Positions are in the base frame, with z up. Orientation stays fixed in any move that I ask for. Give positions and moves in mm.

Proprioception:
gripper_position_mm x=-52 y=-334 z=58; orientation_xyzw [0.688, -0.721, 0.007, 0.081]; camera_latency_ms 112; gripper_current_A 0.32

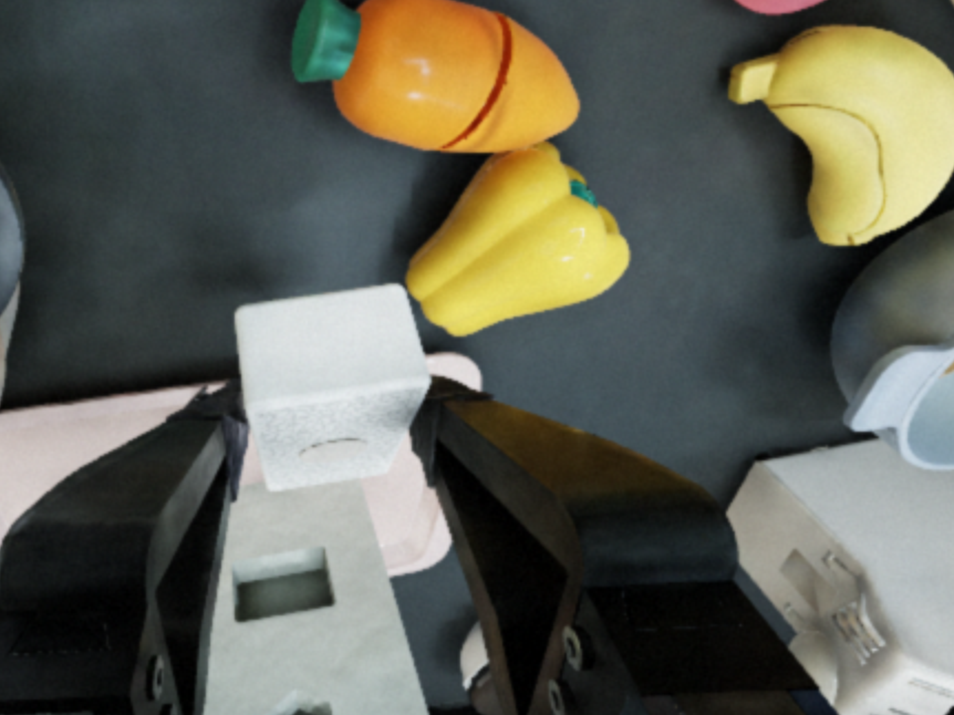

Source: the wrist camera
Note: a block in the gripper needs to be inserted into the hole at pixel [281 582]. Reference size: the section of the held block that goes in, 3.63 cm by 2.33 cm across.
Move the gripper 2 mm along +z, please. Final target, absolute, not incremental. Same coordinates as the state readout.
x=-52 y=-334 z=60
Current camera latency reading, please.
112 ms
